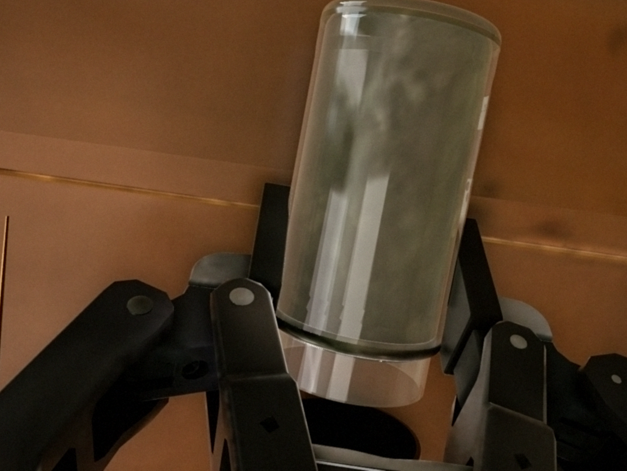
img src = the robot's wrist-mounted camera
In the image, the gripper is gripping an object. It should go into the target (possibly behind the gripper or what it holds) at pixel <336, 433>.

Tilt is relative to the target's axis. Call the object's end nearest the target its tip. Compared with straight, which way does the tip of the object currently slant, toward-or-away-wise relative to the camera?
Toward the camera

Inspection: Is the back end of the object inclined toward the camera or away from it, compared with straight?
The back end is inclined 3° away from the camera.

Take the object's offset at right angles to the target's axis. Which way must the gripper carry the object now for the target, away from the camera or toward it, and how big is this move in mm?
Away from the camera, 6.7 mm.

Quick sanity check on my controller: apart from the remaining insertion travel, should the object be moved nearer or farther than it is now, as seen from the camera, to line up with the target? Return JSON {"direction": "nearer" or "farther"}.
{"direction": "farther"}

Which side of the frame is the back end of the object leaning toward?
Right
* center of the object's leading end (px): (344, 372)
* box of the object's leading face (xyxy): [265, 344, 423, 407]
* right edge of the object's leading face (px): (423, 389)
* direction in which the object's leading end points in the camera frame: [-0.18, 0.98, 0.06]
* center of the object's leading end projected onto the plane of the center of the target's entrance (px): (336, 446)
